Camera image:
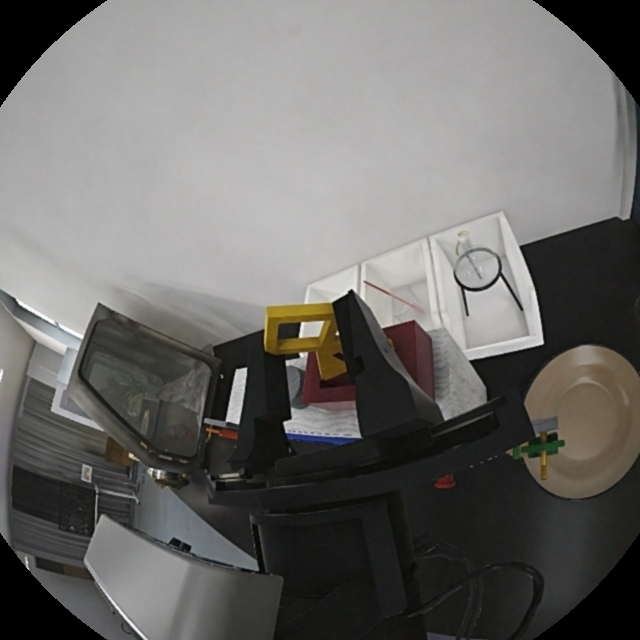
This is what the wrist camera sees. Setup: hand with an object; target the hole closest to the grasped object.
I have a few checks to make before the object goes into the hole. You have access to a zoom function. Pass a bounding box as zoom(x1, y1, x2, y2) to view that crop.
zoom(200, 170, 470, 440)
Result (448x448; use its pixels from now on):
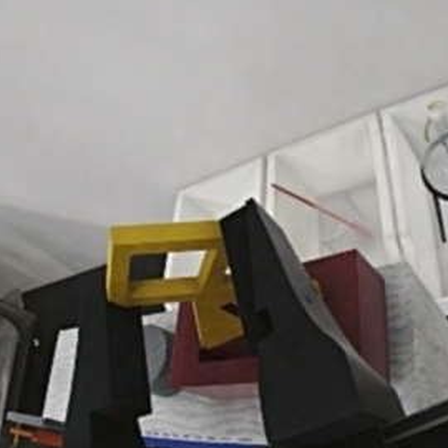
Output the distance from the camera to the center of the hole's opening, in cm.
20.9 cm
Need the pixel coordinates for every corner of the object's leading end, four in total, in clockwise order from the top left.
[207, 336], [318, 284], [324, 298], [210, 349]
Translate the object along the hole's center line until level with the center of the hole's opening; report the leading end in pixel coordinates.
[268, 321]
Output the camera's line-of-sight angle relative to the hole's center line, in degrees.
39
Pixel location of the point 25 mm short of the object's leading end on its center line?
[236, 304]
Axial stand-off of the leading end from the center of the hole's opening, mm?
5 mm
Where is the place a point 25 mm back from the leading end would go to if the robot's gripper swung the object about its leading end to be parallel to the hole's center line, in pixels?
[229, 301]
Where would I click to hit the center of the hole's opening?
[248, 350]
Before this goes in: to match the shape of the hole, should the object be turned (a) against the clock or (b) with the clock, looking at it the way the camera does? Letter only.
b
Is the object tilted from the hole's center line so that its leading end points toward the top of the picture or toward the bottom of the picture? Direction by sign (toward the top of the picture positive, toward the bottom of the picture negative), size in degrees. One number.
0
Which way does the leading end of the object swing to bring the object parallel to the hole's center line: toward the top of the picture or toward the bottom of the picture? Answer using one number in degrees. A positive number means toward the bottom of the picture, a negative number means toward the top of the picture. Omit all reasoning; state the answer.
0
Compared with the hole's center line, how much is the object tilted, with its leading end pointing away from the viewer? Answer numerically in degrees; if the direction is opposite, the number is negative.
9
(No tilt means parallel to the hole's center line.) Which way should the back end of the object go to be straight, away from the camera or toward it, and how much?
Away from the camera, 9 degrees.
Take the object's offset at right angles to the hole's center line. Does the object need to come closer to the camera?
No.
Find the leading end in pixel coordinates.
[262, 318]
